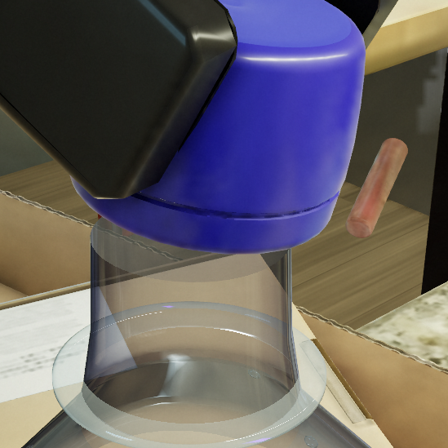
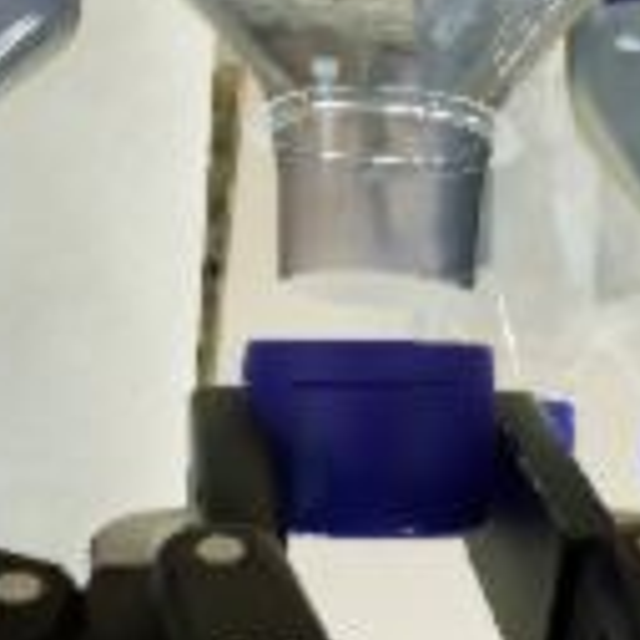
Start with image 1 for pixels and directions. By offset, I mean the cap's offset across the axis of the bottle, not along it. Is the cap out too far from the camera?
No
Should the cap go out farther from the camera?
Yes
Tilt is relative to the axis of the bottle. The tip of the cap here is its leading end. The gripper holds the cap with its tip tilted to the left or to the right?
The tip is tilted to the left.
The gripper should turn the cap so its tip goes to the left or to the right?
So the tip goes to the right.
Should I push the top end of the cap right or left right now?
Left
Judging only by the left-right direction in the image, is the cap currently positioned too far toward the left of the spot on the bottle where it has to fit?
No
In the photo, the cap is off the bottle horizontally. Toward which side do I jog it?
The left side
